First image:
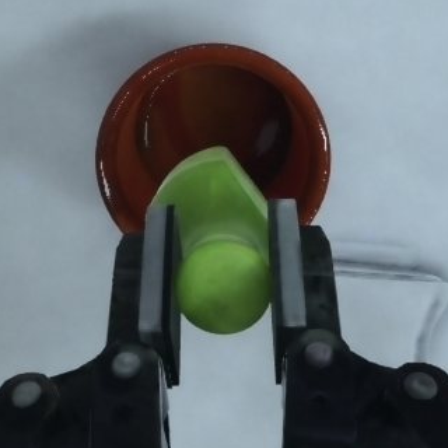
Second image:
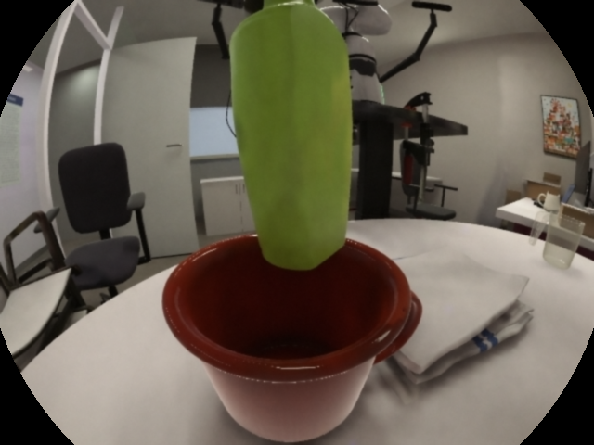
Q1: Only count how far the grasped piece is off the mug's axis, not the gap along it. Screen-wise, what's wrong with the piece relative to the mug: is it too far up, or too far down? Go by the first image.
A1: It's too far down on the screen.

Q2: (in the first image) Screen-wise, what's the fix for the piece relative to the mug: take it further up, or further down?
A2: Take it further up on the screen.

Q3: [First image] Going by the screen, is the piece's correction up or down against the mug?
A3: The correction is up on the screen.

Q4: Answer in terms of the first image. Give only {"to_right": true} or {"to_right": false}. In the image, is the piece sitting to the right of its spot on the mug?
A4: {"to_right": true}

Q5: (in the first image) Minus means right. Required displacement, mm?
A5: 4 mm

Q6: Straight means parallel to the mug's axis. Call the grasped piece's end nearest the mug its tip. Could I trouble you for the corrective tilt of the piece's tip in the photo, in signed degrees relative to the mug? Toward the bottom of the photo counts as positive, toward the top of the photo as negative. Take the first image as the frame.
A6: -4°

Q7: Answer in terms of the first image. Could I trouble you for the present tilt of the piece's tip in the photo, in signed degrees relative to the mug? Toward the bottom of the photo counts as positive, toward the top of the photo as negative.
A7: +4°
